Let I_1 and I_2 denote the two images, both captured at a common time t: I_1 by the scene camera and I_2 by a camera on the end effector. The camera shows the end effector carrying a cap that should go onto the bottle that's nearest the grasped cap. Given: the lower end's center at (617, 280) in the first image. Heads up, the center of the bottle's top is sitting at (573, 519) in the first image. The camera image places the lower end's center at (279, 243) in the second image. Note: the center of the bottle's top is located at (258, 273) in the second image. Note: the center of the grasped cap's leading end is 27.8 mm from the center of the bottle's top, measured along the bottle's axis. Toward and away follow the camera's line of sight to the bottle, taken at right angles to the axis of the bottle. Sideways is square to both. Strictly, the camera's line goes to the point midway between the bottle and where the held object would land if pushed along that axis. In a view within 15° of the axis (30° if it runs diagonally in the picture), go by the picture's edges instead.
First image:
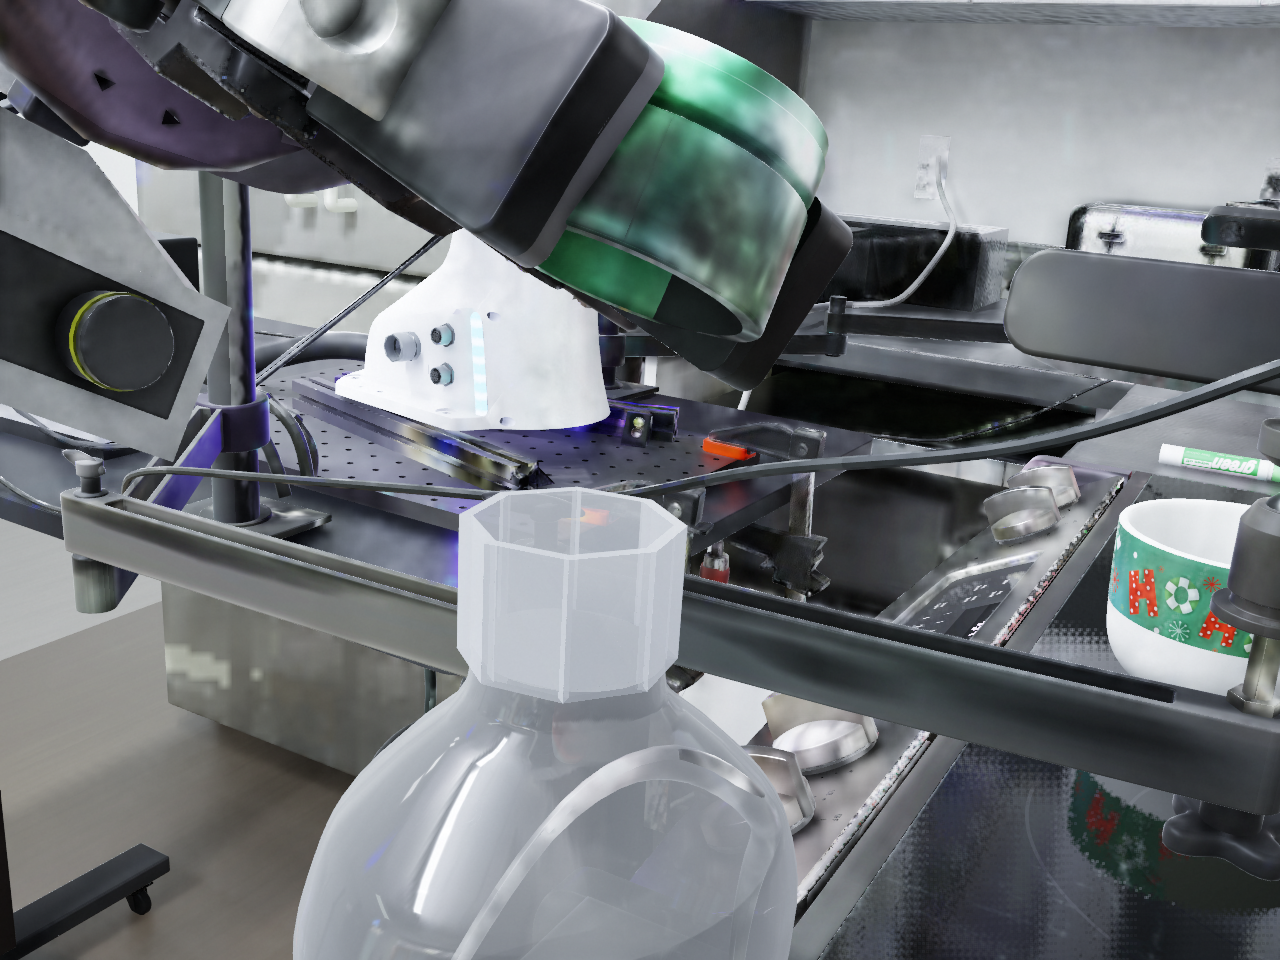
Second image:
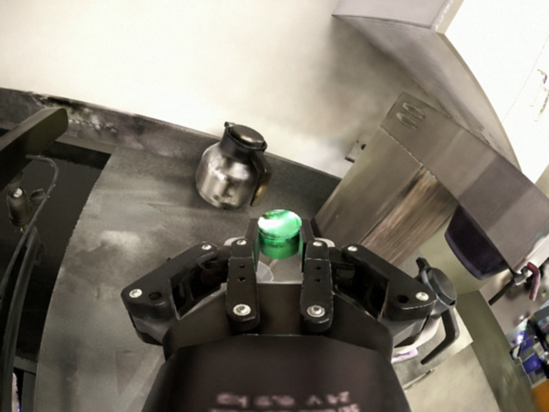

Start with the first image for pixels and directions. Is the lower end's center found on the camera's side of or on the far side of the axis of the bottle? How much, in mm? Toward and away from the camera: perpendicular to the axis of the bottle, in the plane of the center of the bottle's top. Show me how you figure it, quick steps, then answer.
The first image: lower end at (617, 280), bottle at (573, 519)
The second image: lower end at (279, 243), bottle at (258, 273)
Let g be the gap along the axis, d the offset away from the first image's camera, and s the offset to the right in the first image
s ≈ 3.5 mm
In the first image it looks 23.8 mm out along the axis: 0.95 g + 0.32 d = 23.8
In the second image it looks 25.5 mm out along the axis: 0.69 g - 0.68 d + 0.24 s = 25.5
Solving: g = 27.8 mm, d = -8.1 mm
Answer: camera's side, 8.1 mm
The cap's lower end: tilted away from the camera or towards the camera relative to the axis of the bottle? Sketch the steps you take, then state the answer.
If it were straight, the cap would be seen about 82° from end-on
It's seen about 101° from end-on
Its tail end leans 101 - 82 = 19° away from the camera, so its lower end points towards the camera
Answer: towards
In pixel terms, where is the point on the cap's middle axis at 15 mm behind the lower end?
(673, 142)
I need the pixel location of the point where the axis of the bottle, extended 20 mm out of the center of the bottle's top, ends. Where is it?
(580, 342)
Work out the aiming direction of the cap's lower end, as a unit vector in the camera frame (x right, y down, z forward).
[-0.38, 0.93, -0.05]
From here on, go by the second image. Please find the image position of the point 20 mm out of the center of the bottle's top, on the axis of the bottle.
(270, 257)
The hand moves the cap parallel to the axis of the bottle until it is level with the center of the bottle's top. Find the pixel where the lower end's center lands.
(263, 266)
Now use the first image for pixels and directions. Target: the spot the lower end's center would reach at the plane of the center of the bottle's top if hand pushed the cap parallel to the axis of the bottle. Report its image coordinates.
(604, 545)
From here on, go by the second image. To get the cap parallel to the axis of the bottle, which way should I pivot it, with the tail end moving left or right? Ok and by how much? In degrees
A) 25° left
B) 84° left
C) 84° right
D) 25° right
D
